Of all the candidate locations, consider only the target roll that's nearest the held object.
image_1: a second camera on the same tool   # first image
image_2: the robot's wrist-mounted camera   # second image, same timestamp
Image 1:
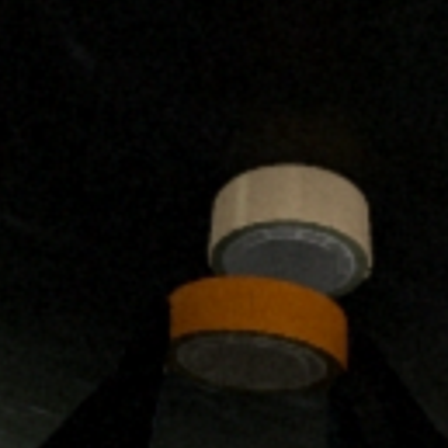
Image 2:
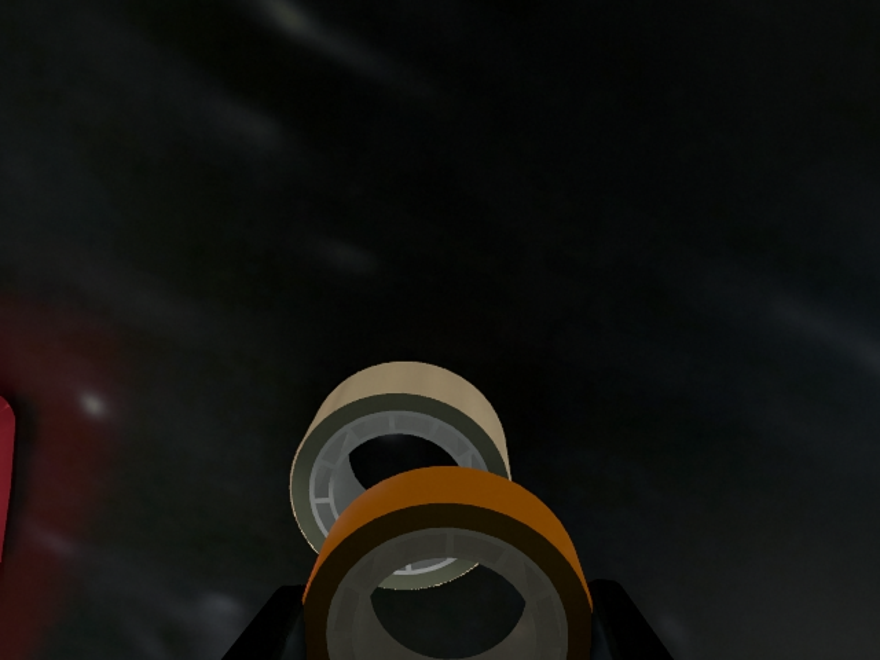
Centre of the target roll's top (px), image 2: (400, 495)
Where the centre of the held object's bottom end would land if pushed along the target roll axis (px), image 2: (450, 522)

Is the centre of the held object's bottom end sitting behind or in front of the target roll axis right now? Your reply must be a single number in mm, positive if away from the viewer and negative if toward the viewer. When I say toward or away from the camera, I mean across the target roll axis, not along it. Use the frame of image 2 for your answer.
5
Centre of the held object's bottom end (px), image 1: (254, 315)
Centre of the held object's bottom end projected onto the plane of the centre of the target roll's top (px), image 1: (257, 248)
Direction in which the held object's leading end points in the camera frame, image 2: [0.03, -0.19, 0.98]
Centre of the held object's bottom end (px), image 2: (448, 589)

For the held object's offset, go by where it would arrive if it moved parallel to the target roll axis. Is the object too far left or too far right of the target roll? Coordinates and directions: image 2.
right

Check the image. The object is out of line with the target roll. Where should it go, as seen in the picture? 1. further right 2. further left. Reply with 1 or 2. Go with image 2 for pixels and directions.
2
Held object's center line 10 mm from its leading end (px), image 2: (446, 629)
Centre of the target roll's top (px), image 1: (287, 265)

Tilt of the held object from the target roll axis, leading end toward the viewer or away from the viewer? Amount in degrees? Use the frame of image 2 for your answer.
Away, 4.7 deg

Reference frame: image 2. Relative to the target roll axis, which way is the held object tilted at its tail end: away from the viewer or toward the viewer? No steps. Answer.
Toward
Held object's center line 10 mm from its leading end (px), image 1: (250, 355)
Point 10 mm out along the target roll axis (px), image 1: (286, 298)
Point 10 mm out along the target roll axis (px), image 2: (395, 525)

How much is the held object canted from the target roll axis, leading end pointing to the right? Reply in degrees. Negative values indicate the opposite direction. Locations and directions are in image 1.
1.2
